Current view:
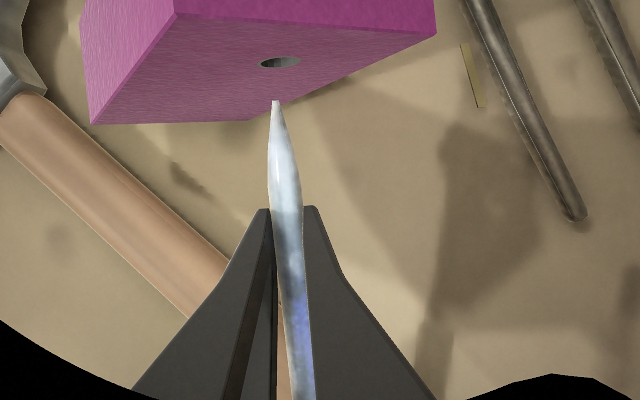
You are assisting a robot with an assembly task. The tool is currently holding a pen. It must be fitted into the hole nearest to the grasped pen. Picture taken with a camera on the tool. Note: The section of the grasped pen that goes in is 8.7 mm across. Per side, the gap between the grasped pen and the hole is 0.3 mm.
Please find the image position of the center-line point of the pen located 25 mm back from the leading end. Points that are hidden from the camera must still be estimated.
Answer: [285, 195]
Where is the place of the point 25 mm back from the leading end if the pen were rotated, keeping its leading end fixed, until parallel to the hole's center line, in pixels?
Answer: [286, 199]
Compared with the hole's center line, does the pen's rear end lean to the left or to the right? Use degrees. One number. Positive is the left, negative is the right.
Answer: +0.6
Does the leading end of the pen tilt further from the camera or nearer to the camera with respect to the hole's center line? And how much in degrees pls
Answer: 15.6° nearer
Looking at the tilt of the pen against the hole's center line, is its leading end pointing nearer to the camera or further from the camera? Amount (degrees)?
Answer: 15.6° nearer
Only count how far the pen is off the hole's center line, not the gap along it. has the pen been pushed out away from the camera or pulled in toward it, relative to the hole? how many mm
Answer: pulled in toward the camera, 2.1 mm
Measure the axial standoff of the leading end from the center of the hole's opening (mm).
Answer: 9.9
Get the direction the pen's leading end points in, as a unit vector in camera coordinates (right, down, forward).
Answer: [-0.08, -0.96, -0.28]
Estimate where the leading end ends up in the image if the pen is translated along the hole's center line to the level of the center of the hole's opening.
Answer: [270, 61]
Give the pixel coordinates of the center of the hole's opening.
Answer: [279, 62]
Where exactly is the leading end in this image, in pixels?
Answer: [275, 100]
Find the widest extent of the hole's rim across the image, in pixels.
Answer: 37
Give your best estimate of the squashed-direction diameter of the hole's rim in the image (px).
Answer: 9
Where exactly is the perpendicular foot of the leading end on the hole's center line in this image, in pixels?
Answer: [283, 101]
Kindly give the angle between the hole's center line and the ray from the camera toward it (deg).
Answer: 75.7
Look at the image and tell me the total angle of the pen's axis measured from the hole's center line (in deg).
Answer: 15.6
